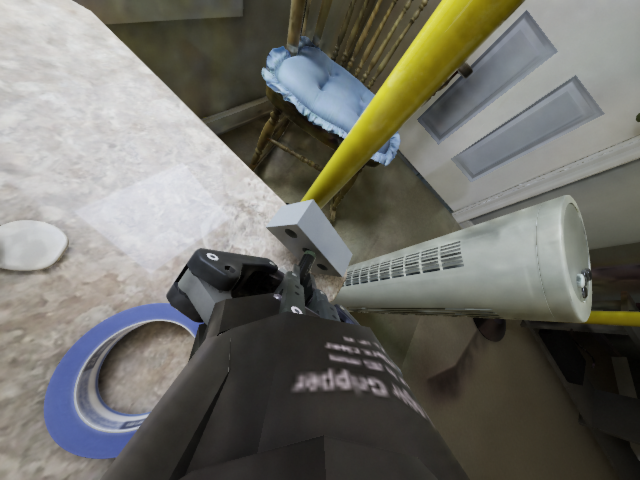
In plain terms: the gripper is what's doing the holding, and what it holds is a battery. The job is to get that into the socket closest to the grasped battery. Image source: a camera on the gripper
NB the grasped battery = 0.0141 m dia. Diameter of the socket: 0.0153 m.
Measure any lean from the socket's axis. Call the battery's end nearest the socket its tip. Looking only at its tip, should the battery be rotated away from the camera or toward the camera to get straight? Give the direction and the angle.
Toward the camera, 15.0°

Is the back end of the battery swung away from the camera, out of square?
No

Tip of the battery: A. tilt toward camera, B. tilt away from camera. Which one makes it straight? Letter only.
A

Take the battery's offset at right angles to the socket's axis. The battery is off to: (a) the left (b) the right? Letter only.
b

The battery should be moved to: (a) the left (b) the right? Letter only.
a
